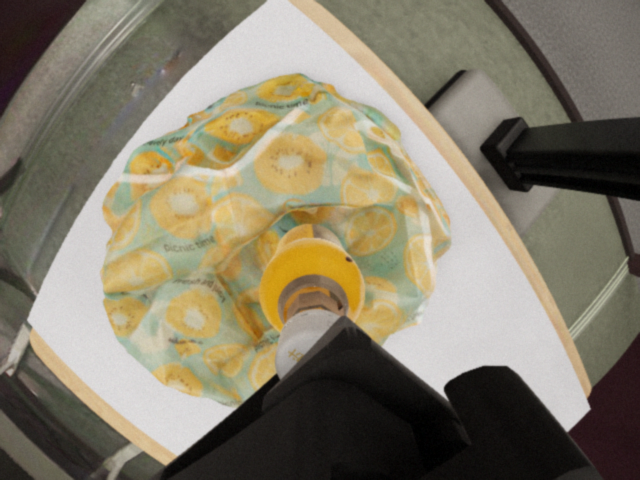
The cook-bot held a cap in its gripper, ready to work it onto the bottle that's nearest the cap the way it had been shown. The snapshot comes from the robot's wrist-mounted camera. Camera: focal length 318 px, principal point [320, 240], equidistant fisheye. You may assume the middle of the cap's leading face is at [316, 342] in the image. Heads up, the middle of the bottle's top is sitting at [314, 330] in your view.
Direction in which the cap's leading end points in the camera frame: [0.02, -0.18, 0.98]
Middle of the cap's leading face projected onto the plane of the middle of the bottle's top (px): [315, 330]
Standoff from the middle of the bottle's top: 10.5 mm
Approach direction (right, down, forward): [-0.05, -0.22, 0.97]
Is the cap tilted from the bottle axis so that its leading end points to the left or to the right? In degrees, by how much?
Right, 4°
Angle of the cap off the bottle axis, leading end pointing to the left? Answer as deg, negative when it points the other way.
-4
